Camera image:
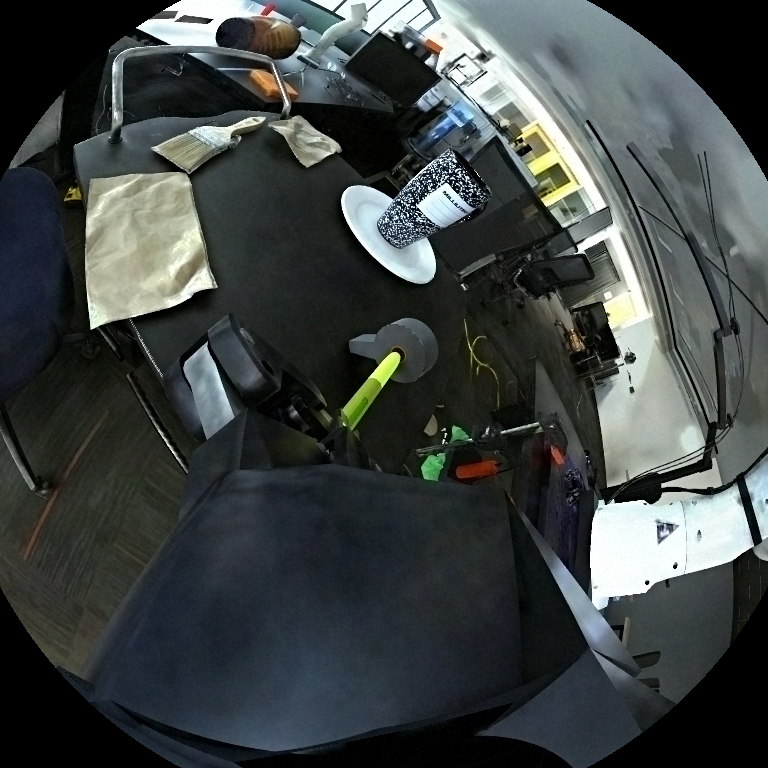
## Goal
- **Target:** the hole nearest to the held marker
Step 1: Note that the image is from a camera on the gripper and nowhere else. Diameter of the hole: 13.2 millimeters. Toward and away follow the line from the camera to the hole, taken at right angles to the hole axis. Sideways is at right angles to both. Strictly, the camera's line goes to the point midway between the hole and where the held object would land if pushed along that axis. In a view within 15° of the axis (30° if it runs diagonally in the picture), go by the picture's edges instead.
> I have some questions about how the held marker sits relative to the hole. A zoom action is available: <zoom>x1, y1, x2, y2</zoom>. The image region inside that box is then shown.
<zoom>340, 310, 440, 410</zoom>
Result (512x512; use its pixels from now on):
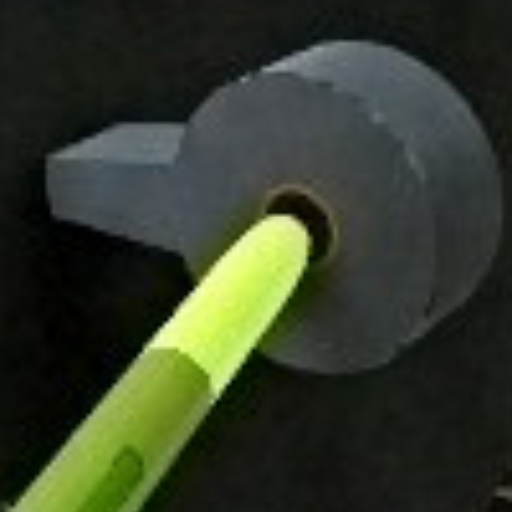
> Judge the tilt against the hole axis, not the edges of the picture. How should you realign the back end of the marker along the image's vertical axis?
Tilt it up
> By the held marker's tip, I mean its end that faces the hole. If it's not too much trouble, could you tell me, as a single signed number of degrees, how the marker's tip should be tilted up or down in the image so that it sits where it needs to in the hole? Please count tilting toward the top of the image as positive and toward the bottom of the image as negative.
-10°
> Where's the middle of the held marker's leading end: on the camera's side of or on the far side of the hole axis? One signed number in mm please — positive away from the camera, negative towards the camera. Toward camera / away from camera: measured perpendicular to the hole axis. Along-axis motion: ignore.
0.6
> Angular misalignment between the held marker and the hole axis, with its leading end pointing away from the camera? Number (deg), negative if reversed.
10
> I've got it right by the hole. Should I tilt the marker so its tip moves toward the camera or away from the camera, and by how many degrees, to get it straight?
Tip toward the camera, 10°
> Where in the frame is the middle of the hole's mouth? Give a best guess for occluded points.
[297, 228]
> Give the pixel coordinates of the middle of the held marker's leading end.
[285, 238]
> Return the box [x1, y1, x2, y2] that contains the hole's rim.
[264, 191, 331, 265]
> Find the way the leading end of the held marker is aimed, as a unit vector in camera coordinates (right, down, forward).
[0.35, -0.48, 0.81]
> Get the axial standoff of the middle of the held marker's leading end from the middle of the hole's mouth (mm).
3.4 mm
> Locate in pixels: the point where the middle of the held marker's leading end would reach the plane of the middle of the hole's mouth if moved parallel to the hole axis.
[296, 231]
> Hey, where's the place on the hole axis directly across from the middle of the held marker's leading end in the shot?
[286, 235]
